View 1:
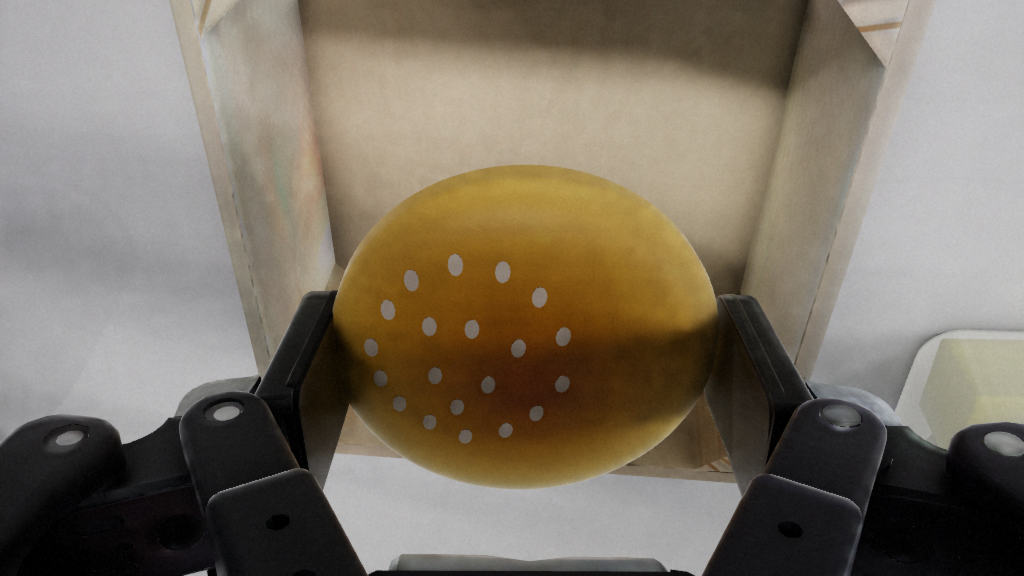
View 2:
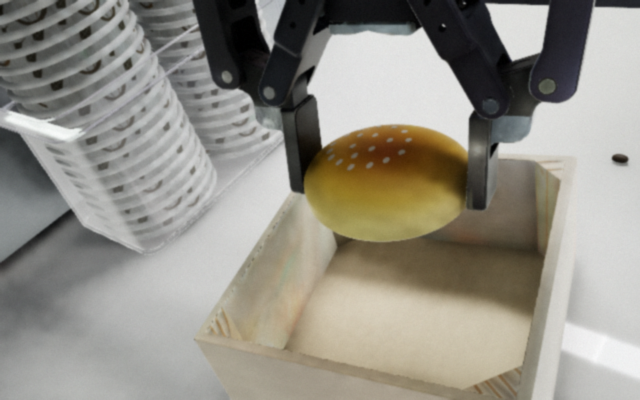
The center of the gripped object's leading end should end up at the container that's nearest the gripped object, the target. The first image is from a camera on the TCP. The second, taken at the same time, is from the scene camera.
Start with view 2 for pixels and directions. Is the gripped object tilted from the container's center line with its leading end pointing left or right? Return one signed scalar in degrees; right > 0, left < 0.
-6
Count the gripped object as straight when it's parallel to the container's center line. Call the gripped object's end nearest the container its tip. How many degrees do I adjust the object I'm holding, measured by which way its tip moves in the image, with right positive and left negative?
6°
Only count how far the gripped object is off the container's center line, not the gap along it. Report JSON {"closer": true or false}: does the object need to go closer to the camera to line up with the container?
{"closer": true}
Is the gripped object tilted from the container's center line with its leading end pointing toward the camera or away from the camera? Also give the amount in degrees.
toward, 2°
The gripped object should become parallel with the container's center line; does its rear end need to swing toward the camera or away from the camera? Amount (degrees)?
toward, 2°
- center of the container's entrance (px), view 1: [527, 267]
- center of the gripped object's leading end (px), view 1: [523, 326]
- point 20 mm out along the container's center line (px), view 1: [520, 329]
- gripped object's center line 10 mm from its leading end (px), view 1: [524, 361]
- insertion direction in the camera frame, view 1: [0.08, -0.63, 0.77]
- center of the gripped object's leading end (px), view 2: [389, 188]
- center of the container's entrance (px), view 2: [393, 243]
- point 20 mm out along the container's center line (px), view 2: [385, 208]
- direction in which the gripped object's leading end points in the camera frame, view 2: [0.15, 0.79, 0.60]
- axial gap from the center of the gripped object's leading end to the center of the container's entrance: 2.6 cm
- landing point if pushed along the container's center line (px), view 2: [400, 233]
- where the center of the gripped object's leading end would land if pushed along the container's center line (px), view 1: [532, 244]
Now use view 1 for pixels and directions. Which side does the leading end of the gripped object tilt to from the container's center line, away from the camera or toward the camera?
away
